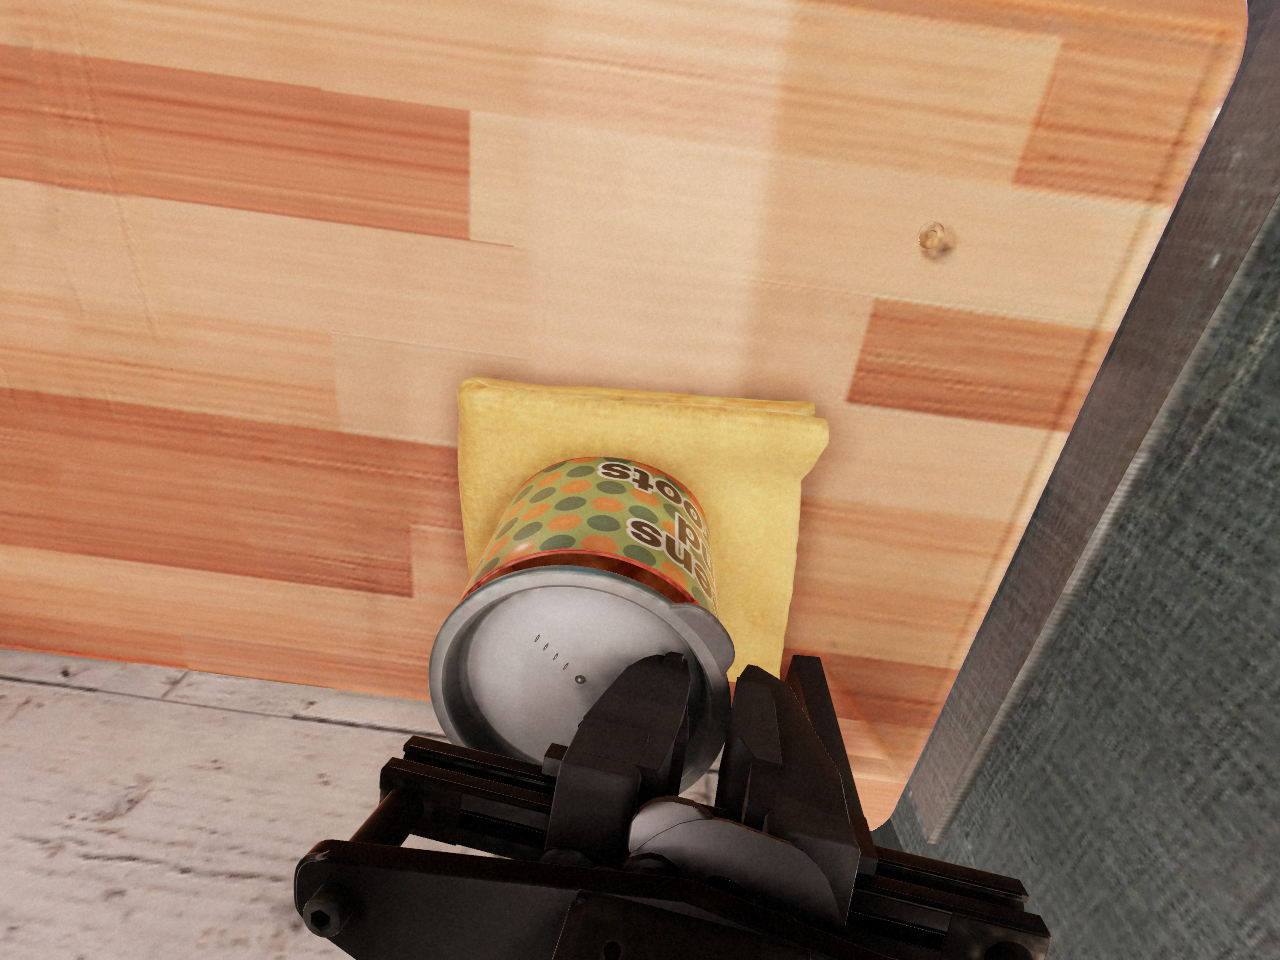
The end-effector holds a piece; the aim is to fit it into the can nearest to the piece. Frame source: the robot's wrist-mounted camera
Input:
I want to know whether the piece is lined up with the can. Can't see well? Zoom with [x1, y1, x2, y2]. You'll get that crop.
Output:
[380, 510, 830, 960]
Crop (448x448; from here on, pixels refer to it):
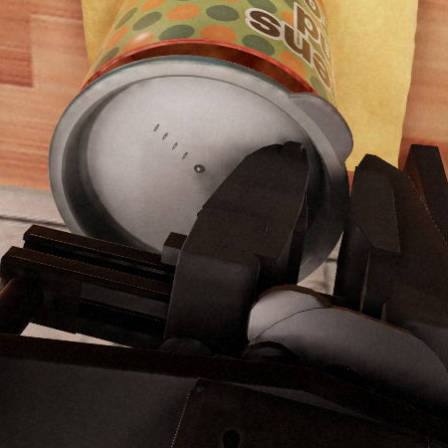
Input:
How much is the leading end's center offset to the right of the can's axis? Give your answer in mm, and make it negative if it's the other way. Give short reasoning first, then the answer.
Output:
Leading end at x=201, y=172, can at x=202, y=156
Gap along the axis ≈ 3.2 mm
Pushed straight in, it lands at x=202, y=162
Its miss has a component of 1.4 px right
Scale that way ≈ 4.34 px/mm
Offset = 1.4 / 4.34 = 0.3 mm
So: +0.3
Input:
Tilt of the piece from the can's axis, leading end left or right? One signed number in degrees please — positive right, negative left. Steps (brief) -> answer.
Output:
Leading end at x=201, y=172
10 mm back along its center line: x=191, y=204
If it were straight, that would be at x=194, y=206
The difference has a component of 3.2 px left
At about 4.73 px/mm, that's 3.2 / 4.73 = 0.7 mm
Its tail end leans asin(0.7 / 10) = 4° that way, so its leading end points right
So: +4
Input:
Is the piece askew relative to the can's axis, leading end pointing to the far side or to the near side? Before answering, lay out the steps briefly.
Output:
If it were straight, the piece would be seen about 45° from end-on
It's seen about 42° from end-on
Its tail end leans 45 - 42 = 3° to the near side, so its leading end points to the far side
So: Far side
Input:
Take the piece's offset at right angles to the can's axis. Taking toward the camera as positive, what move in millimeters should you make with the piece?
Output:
1.6 mm
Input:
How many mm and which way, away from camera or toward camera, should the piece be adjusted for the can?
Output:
1.6 mm toward the camera.
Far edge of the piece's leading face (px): x=183, y=261
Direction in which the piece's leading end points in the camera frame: [0.11, -0.37, 0.92]
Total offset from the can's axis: 1.7 mm
